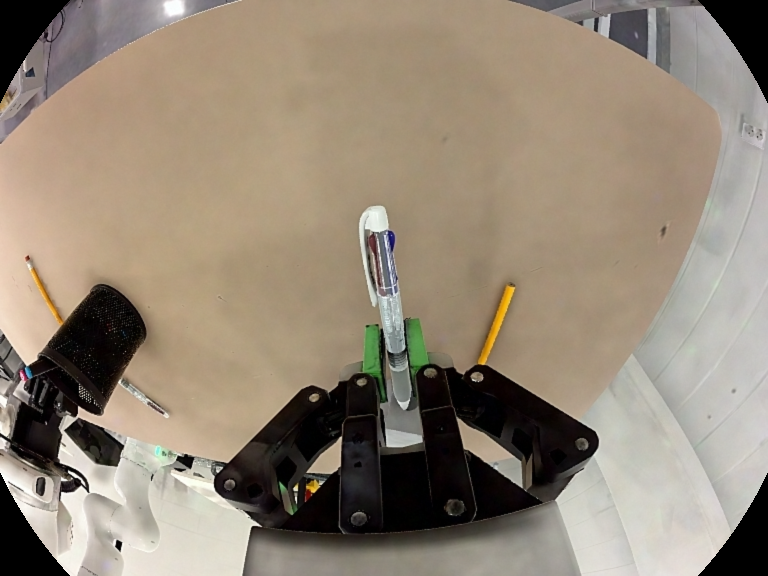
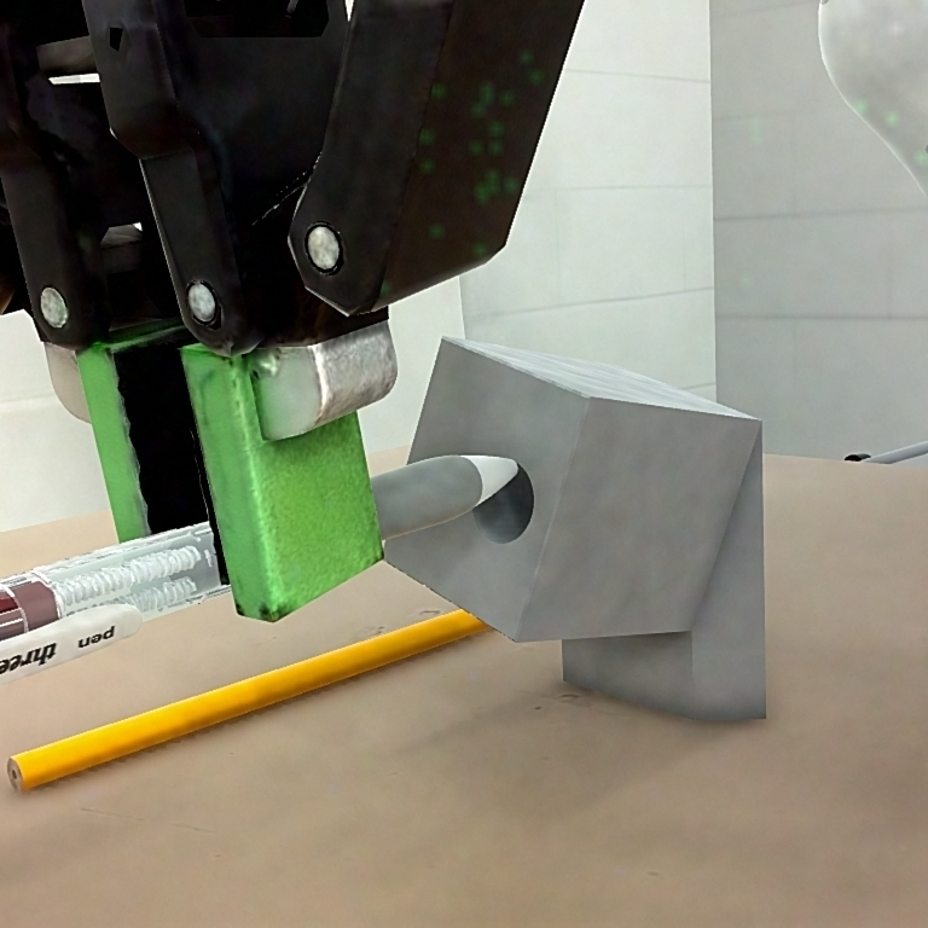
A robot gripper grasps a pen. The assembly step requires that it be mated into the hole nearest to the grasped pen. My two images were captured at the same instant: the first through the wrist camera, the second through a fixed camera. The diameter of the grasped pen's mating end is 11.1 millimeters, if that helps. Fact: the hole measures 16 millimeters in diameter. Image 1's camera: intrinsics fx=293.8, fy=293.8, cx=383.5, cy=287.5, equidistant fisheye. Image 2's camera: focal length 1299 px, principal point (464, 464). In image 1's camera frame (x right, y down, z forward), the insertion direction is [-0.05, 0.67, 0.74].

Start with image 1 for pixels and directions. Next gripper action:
Tilt the pen's back end 13.0° right and 7.7° toward the camera, pivoting on its leading end. Shift the pen 7 mm away from the camera. Then slide it straight in.

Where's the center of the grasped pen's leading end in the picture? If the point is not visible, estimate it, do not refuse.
(404, 407)

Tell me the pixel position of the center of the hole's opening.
(408, 400)

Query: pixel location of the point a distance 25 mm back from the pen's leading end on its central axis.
(401, 388)

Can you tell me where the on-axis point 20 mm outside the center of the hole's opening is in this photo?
(412, 390)

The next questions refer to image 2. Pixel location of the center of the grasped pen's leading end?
(510, 467)

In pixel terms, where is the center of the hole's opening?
(502, 501)

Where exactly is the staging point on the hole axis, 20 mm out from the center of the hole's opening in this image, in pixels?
(425, 497)

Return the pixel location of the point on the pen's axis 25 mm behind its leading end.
(428, 493)

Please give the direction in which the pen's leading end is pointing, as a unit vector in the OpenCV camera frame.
[0.58, -0.17, 0.79]

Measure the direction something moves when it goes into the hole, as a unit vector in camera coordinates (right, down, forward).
[0.70, 0.05, 0.71]

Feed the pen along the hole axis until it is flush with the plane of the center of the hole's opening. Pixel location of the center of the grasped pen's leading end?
(519, 468)

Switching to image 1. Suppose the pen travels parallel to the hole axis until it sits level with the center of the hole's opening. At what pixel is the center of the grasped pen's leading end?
(404, 409)
